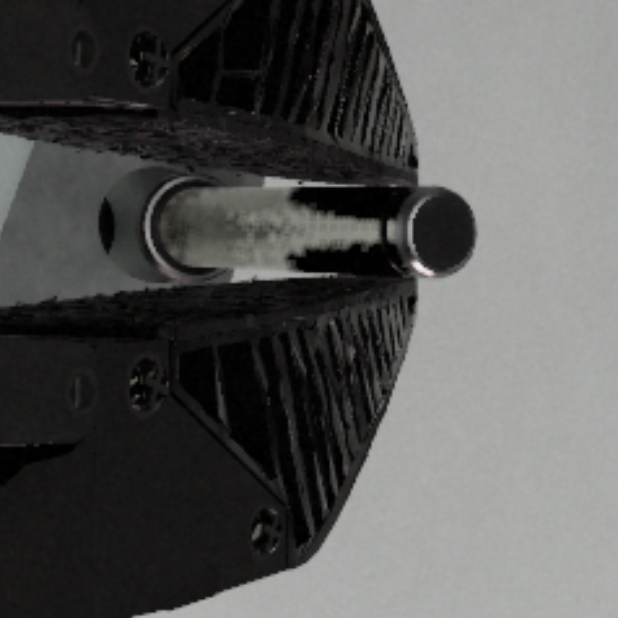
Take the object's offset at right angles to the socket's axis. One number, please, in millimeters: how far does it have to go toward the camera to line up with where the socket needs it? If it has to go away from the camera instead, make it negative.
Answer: +3.7 mm

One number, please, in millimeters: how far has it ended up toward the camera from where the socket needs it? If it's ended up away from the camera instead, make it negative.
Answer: -3.7 mm
